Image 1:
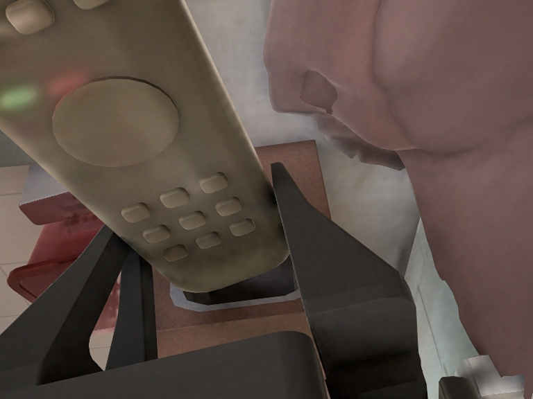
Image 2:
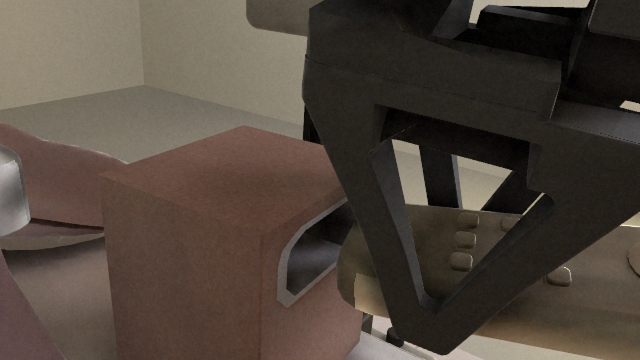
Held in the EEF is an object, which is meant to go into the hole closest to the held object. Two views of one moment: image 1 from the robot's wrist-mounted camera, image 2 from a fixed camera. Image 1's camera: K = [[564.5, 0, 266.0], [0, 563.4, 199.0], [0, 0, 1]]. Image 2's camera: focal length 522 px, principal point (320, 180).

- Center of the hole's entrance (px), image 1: (244, 275)
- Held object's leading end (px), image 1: (240, 265)
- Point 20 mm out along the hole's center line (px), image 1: (237, 243)
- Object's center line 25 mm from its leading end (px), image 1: (216, 232)
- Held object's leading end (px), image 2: (346, 248)
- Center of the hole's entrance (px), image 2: (326, 242)
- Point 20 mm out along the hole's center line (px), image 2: (383, 262)
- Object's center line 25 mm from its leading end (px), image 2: (426, 259)
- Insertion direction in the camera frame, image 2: [-0.85, -0.25, 0.46]
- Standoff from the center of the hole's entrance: 7 mm
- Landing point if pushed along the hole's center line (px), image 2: (327, 241)
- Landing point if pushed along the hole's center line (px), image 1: (243, 275)

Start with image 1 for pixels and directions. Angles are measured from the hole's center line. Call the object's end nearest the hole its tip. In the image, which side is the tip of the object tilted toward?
Right

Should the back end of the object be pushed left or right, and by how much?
Right, 12°

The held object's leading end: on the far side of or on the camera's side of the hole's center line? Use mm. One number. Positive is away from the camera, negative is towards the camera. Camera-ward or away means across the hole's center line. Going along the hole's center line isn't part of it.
0

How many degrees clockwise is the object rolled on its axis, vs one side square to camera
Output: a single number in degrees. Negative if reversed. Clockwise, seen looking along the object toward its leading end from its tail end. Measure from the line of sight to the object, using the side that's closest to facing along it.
20

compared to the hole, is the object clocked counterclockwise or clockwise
counterclockwise

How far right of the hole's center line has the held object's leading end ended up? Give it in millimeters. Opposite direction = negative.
-1

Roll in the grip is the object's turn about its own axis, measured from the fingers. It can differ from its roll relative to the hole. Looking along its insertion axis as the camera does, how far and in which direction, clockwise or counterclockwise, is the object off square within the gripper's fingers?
It's 5° counterclockwise off square in the fingers.

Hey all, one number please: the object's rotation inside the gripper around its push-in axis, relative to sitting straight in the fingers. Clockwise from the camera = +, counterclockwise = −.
-5°

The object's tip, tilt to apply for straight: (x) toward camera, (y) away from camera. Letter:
x
